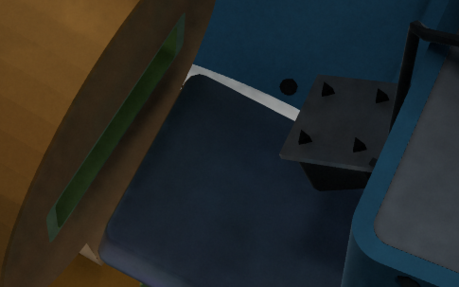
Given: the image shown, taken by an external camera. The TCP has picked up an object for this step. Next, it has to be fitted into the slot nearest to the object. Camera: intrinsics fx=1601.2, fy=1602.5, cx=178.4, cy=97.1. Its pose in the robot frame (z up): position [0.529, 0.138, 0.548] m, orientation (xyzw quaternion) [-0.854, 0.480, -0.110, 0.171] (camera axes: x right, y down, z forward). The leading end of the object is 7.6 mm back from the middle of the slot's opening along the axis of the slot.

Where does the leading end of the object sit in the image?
(142,161)
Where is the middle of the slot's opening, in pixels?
(118,126)
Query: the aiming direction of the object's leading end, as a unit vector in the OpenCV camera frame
[-0.89, -0.46, 0.06]
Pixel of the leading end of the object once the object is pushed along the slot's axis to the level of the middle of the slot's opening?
(121,149)
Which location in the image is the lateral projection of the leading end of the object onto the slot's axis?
(140,139)
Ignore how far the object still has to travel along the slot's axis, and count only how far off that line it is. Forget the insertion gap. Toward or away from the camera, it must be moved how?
Toward the camera
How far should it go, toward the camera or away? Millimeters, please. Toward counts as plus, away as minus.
+20.7 mm
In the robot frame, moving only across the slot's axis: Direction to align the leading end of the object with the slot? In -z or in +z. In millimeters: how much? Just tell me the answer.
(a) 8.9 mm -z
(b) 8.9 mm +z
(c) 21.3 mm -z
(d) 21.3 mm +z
d
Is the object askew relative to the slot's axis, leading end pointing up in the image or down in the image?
Down
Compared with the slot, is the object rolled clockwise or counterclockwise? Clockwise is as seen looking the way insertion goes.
Clockwise
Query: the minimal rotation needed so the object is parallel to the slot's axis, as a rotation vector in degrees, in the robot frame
[-6, 0, -5]
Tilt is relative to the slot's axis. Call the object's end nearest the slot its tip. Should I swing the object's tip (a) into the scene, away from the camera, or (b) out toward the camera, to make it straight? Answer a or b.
a
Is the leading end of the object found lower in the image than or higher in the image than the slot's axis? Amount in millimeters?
5.3 mm lower
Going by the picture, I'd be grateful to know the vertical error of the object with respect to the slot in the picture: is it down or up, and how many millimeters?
Down, 5.3 mm
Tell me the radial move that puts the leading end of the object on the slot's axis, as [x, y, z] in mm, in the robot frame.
[-1.6, 0.0, 21.3]
